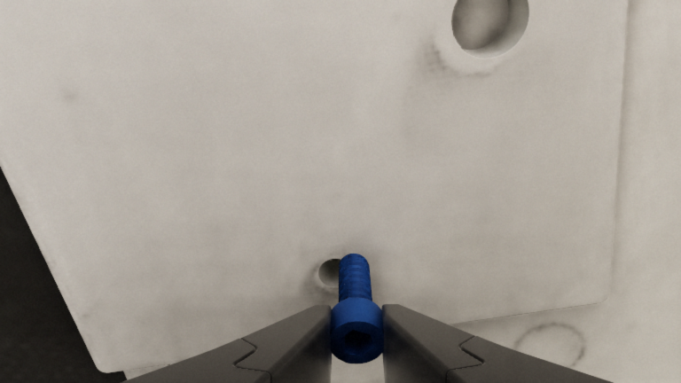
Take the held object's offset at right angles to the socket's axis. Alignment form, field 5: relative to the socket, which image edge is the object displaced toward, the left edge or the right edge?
Right edge
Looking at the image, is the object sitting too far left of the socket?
No
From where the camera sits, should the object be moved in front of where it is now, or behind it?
behind
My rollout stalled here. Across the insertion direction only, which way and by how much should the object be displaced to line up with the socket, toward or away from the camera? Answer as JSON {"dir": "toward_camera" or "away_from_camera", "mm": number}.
{"dir": "away_from_camera", "mm": 3.1}
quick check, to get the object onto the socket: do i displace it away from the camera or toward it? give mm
away from the camera, 3.1 mm
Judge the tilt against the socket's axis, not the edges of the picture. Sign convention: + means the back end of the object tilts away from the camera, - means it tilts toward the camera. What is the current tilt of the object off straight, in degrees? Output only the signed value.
+4
